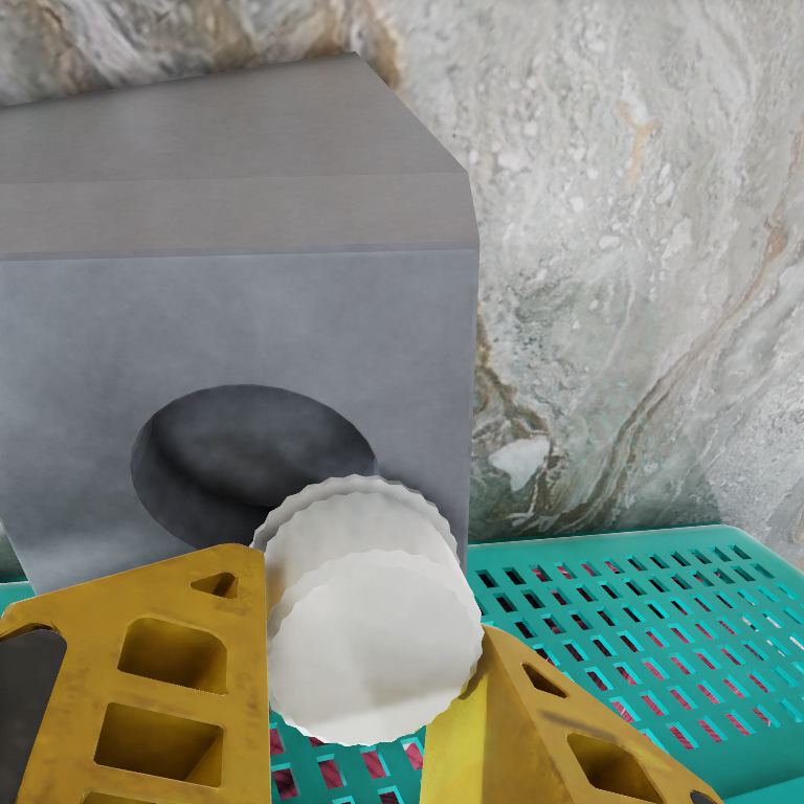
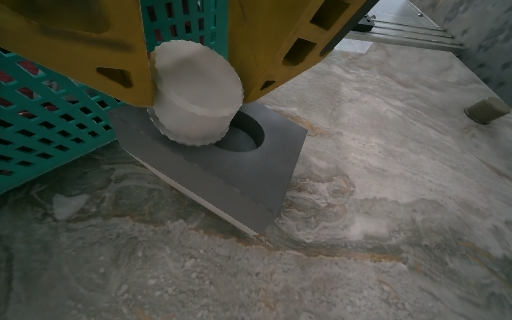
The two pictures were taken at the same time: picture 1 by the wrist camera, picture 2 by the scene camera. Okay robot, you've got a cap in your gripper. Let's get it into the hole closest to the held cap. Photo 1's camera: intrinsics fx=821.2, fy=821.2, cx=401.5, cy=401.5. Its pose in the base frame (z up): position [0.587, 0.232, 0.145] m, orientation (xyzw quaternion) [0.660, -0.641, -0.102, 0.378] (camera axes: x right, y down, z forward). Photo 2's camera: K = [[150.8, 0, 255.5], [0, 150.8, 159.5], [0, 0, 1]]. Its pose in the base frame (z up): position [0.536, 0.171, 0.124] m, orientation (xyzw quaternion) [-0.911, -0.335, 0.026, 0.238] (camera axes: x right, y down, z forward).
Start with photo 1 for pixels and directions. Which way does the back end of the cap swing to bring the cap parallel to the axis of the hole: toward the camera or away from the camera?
Away
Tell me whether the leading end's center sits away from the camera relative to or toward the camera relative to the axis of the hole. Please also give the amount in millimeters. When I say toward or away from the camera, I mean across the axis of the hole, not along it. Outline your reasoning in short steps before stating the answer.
Photo 1: leading end at (352, 574), hole at (257, 482)
Photo 2: leading end at (193, 112), hole at (232, 126)
Let g be the gap along the axis, d the offset away from photo 1's camera, and s the offset to the right in photo 1
s ≈ 15.5 mm
In photo 1 it looks 11.3 mm out along the axis: 0.71 g + 0.7 d - 0.06 s = 11.3
In photo 2 it looks -17.5 mm across the axis (right is positive): -0.85 d - 0.53 s = -17.5
Solving: g = 6.5 mm, d = 10.9 mm
Answer: Away, 10.9 mm
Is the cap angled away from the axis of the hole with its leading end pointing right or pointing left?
Left
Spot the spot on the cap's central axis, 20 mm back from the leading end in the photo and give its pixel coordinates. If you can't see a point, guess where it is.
(373, 654)
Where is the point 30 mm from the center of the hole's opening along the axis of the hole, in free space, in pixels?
(224, 660)
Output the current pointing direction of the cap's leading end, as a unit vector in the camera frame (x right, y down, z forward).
[-0.19, -0.32, 0.93]
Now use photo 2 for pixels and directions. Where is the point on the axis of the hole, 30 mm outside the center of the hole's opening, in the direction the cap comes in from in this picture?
(248, 64)
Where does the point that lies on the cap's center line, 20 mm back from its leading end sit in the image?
(203, 76)
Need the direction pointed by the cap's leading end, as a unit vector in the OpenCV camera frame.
[-0.50, 0.33, 0.80]
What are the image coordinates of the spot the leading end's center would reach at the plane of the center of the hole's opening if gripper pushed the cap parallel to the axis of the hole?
(192, 124)
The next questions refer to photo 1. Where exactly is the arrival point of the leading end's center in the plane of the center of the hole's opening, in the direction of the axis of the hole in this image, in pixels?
(353, 541)
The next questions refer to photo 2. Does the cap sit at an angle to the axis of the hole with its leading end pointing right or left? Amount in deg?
Left, 11°
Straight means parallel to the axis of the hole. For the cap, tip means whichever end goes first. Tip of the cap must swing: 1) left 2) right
2
